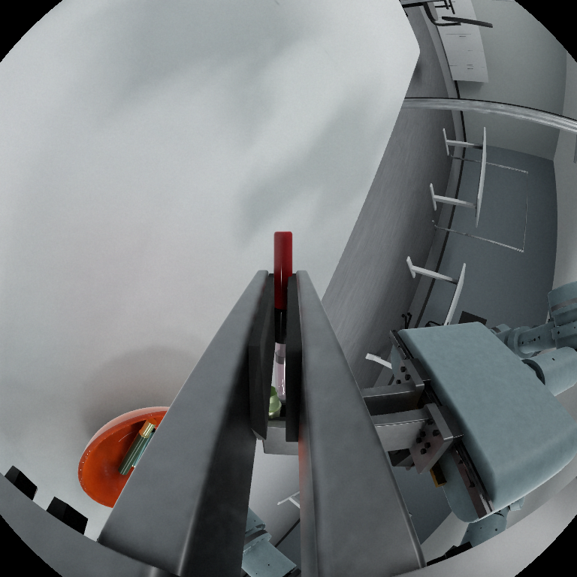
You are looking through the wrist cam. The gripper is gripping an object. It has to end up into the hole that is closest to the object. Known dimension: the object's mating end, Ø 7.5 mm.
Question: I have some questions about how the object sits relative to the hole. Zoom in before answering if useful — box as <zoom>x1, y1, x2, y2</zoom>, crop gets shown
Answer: <zoom>220, 320, 340, 440</zoom>
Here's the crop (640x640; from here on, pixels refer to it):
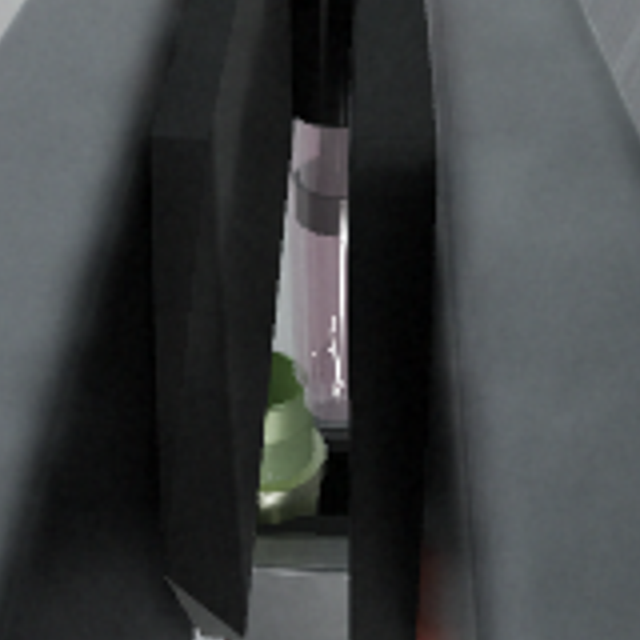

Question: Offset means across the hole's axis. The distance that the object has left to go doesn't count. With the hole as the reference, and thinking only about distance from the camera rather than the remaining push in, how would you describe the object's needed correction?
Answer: Further from the camera

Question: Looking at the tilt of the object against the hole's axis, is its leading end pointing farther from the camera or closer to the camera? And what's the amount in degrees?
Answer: closer, 5°

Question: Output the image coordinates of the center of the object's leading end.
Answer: (337, 400)

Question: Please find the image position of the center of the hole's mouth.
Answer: (263, 379)

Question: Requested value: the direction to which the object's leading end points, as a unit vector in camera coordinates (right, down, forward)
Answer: [0.00, 0.95, 0.31]

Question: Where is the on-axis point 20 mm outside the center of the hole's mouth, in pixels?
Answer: (256, 215)

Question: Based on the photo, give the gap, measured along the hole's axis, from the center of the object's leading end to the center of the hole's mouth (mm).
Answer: 6 mm

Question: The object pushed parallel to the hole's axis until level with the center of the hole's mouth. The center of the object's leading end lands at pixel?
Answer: (338, 443)

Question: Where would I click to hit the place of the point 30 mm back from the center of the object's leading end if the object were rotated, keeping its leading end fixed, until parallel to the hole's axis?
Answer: (338, 117)

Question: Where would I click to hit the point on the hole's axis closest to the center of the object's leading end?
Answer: (261, 335)

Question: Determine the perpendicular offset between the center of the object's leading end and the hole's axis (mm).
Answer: 10 mm
